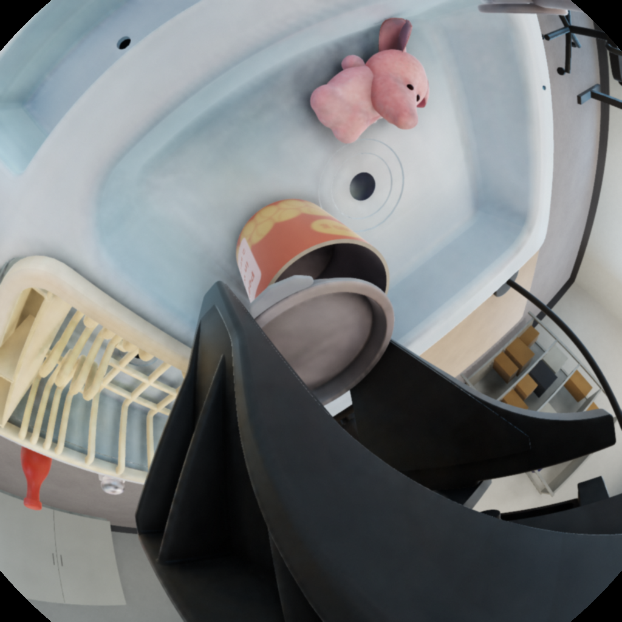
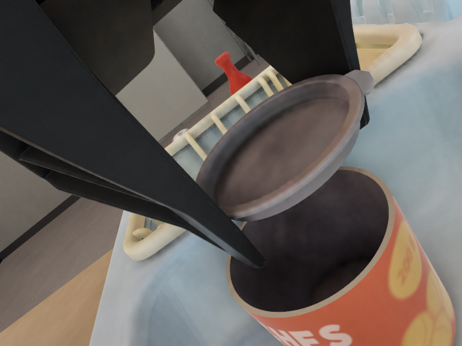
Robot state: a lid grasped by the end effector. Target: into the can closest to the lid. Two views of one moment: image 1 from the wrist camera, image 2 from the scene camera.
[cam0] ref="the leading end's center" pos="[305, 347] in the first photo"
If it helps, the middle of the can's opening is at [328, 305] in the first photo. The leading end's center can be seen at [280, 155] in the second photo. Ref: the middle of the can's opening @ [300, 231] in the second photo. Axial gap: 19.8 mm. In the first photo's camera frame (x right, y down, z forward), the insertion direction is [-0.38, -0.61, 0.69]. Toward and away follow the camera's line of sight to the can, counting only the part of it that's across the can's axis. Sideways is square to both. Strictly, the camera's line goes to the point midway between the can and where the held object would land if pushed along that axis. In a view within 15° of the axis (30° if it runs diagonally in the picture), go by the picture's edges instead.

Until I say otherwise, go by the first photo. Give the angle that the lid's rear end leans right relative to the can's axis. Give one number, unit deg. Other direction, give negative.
3
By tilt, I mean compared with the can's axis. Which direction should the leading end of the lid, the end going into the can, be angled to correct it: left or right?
right
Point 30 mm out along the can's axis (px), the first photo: [363, 355]
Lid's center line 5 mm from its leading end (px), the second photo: [272, 145]
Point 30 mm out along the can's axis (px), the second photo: [250, 168]
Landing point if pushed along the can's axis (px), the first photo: [287, 313]
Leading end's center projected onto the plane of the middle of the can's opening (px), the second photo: [309, 194]
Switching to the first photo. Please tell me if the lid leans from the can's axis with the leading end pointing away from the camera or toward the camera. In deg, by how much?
Toward, 2°
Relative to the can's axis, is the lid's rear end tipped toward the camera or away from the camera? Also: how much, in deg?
Away, 2°
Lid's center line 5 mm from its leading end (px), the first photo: [311, 357]
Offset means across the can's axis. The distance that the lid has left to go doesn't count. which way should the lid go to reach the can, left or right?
right
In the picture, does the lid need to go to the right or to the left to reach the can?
It needs to go to the right.
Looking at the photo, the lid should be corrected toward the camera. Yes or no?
No
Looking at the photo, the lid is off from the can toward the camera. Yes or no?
Yes
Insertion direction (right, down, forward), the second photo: [0.59, 0.71, 0.39]
